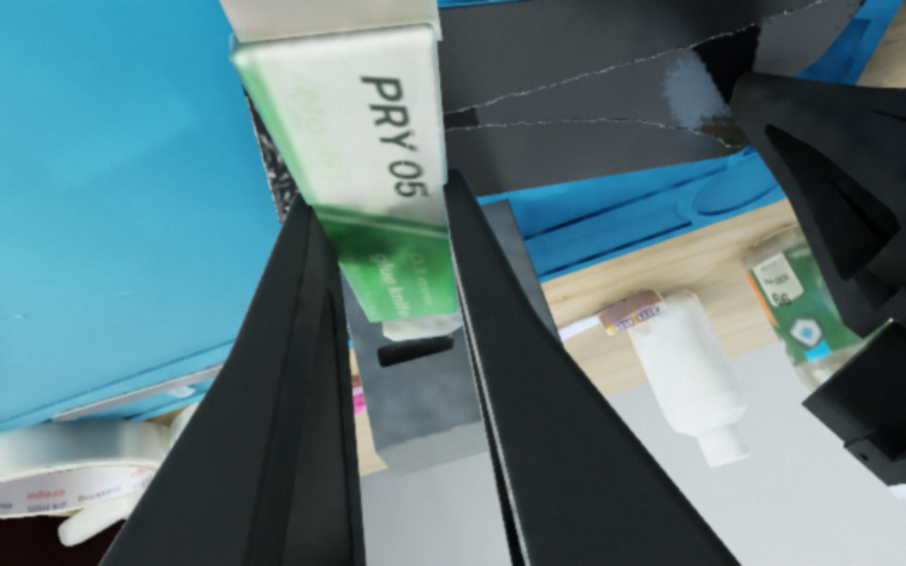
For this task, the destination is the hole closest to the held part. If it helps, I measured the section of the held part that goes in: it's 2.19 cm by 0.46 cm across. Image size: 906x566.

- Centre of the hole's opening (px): [416, 348]
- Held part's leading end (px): [422, 337]
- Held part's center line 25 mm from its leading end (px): [413, 299]
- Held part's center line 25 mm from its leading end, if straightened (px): [413, 298]
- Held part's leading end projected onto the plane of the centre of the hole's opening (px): [429, 365]

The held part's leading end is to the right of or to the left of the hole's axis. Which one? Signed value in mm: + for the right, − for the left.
2

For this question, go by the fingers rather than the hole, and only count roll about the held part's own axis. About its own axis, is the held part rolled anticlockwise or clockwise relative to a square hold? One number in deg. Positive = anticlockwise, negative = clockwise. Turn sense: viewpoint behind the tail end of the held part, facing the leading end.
0.3

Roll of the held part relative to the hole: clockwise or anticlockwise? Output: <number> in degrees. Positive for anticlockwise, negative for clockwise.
-7.5

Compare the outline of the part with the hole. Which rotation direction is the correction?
Counterclockwise

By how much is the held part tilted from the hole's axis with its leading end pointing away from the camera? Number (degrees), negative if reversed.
0.2

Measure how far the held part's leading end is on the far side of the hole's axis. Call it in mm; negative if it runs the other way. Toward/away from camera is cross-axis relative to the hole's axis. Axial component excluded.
-6

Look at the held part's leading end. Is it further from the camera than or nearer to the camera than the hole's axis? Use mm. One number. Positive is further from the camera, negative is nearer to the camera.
-6
